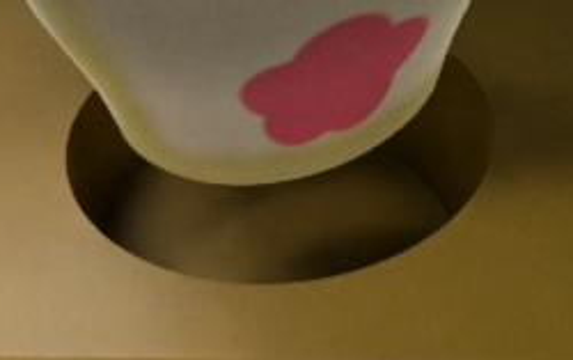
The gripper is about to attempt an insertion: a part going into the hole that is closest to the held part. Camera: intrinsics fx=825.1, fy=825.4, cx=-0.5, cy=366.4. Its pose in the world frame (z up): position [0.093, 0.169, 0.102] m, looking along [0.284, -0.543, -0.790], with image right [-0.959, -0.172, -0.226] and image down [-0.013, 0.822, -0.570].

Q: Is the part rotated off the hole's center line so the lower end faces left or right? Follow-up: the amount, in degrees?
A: right, 5°

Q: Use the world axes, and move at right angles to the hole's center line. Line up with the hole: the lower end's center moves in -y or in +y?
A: +y

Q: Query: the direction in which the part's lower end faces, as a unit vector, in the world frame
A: [-0.09, 0.00, -1.00]

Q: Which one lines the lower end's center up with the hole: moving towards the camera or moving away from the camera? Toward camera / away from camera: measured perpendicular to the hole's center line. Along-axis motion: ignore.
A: towards

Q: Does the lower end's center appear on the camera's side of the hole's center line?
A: no

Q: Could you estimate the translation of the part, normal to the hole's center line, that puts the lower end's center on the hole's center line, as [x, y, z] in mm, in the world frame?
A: [0.2, 1.4, 0.0]

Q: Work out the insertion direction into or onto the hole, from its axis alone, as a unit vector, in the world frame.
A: [0.00, 0.00, -1.00]
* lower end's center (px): (267, 80)
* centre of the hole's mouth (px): (265, 129)
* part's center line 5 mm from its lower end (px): (265, 47)
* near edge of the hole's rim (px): (259, 284)
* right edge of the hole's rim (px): (493, 118)
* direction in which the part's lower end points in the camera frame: [0.31, 0.57, 0.76]
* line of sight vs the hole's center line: 50°
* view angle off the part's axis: 53°
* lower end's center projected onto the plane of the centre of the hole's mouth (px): (266, 122)
